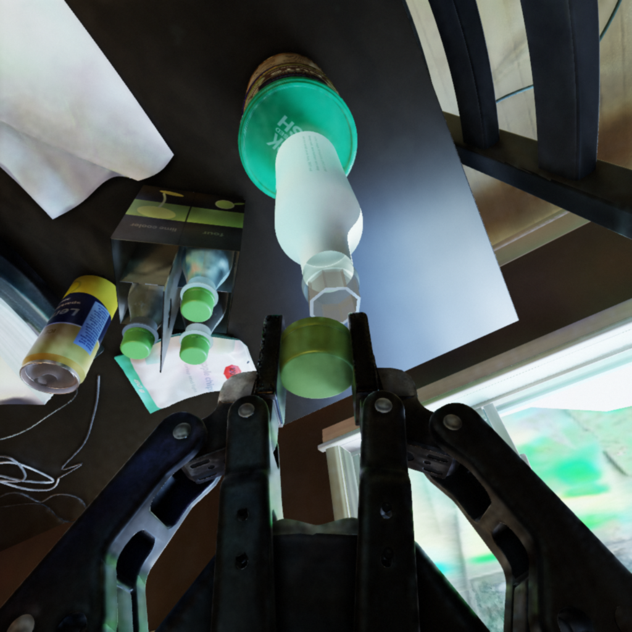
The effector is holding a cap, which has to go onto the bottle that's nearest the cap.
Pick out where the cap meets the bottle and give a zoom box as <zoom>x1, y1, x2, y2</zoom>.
<zoom>240, 260, 390, 410</zoom>
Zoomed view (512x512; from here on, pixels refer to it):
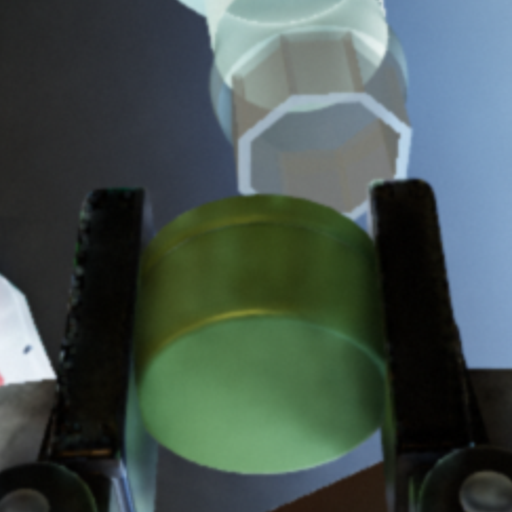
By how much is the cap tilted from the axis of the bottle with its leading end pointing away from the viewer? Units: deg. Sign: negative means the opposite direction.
0.6
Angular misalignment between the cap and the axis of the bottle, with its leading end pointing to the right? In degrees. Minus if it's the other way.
4.6
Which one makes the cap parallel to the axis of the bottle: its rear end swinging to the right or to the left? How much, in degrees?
right, 4.6°
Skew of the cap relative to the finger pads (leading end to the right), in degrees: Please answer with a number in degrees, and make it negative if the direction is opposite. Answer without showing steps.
-0.7
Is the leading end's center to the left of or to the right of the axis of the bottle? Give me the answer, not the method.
left
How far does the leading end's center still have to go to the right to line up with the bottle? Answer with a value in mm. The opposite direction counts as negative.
9.4
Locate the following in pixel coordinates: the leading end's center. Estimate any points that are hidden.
x=261, y=284
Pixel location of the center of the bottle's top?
x=324, y=161
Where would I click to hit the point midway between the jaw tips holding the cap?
x=264, y=238
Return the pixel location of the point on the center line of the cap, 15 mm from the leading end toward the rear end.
x=263, y=392
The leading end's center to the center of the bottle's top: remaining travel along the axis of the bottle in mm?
19.3 mm
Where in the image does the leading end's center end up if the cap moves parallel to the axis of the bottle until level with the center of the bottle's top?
x=246, y=167
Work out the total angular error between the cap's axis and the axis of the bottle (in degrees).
4.6°
